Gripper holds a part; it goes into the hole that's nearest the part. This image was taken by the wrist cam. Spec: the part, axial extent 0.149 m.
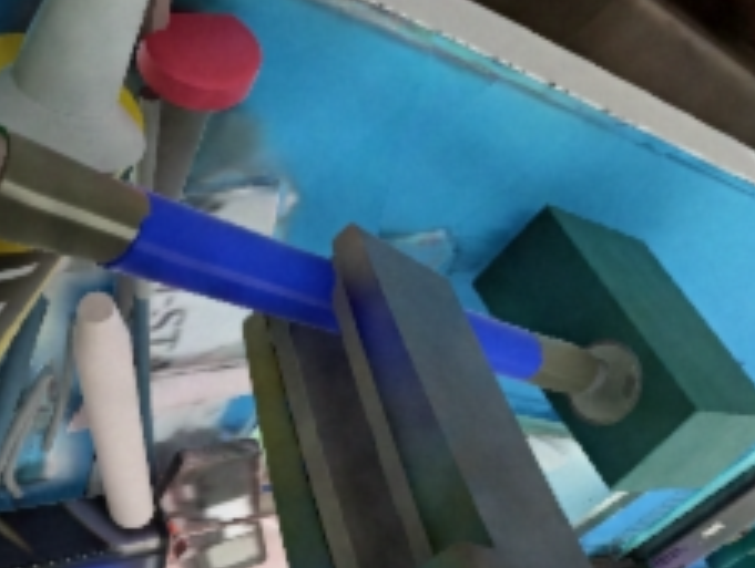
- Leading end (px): x=589, y=375
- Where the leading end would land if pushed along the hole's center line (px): x=594, y=376
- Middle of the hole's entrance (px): x=602, y=382
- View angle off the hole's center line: 31°
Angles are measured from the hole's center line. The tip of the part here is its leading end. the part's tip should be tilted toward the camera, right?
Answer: yes
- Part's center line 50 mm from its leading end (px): x=447, y=332
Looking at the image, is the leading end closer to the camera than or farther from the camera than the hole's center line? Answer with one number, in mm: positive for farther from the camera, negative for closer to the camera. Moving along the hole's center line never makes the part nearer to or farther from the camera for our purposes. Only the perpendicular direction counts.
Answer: 2.0
